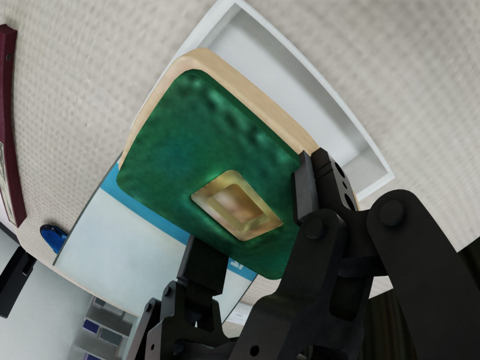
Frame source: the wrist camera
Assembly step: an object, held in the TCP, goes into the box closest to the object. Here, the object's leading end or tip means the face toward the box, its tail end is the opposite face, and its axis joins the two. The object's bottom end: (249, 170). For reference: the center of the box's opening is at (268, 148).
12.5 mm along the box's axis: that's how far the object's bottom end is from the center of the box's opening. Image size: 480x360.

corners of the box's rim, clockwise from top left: (235, 1), (388, 174), (283, 236), (137, 128)
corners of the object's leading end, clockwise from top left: (204, 36), (365, 197), (273, 246), (128, 144)
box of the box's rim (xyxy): [137, 1, 388, 236]
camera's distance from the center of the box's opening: 12.5 cm
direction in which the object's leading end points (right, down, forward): [0.13, -0.64, 0.76]
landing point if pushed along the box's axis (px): (251, 157)

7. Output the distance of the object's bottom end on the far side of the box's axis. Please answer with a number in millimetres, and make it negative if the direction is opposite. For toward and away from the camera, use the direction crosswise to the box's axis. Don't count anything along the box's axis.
6.2

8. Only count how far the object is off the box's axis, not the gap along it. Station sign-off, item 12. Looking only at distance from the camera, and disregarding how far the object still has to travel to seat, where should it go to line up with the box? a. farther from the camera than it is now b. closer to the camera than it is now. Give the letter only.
b

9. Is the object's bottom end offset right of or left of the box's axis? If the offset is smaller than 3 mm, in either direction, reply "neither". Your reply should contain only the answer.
left
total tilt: 1°
